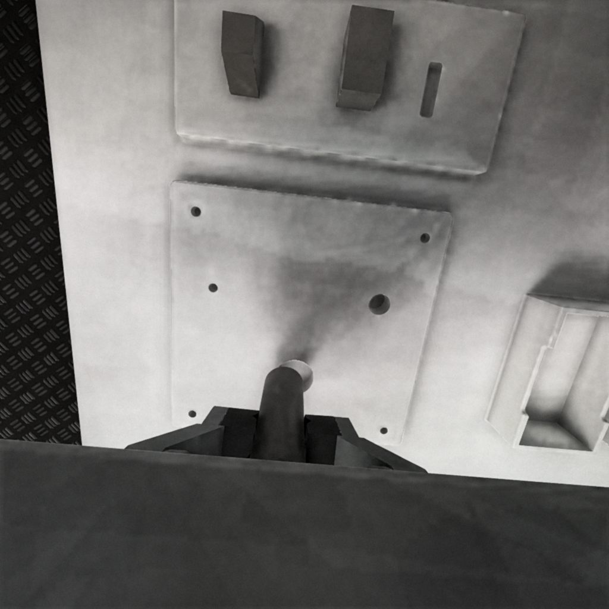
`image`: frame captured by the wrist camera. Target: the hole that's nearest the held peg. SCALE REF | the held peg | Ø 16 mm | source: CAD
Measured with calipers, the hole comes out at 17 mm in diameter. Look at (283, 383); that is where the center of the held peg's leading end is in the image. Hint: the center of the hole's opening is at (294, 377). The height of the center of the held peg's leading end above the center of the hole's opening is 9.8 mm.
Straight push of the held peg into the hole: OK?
No. Move the held peg 4 mm right and 3 mm farther from the camera. Then slide it straight in.
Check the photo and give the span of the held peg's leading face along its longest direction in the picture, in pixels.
38
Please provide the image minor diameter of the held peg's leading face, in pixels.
34
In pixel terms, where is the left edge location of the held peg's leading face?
(264, 382)
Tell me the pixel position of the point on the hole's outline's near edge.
(295, 360)
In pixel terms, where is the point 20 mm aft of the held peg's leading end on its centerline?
(281, 413)
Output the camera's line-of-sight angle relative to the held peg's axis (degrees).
32
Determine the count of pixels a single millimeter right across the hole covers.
2.2
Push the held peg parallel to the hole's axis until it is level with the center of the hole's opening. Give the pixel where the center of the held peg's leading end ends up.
(285, 371)
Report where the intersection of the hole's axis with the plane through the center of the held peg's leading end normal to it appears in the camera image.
(293, 389)
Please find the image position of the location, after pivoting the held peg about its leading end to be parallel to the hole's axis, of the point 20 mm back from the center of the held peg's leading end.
(280, 412)
